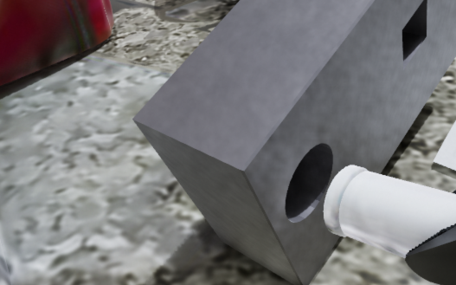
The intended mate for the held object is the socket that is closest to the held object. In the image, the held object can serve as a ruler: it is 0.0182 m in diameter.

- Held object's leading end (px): (342, 198)
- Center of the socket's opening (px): (310, 183)
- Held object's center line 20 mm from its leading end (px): (418, 223)
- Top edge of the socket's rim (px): (327, 144)
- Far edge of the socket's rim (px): (325, 190)
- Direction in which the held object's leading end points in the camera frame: [-0.70, -0.23, 0.67]
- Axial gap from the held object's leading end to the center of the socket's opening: 9.8 mm
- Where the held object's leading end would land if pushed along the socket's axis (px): (310, 184)
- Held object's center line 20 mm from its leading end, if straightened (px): (418, 232)

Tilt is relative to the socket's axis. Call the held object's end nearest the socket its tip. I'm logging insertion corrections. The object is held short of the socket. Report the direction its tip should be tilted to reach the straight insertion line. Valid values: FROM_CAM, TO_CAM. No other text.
TO_CAM

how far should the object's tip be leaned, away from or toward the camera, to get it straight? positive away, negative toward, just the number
-8°

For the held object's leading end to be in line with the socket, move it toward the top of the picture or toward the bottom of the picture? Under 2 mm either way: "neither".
neither

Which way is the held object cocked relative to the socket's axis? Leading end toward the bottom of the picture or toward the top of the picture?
Down

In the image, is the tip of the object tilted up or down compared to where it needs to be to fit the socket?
down
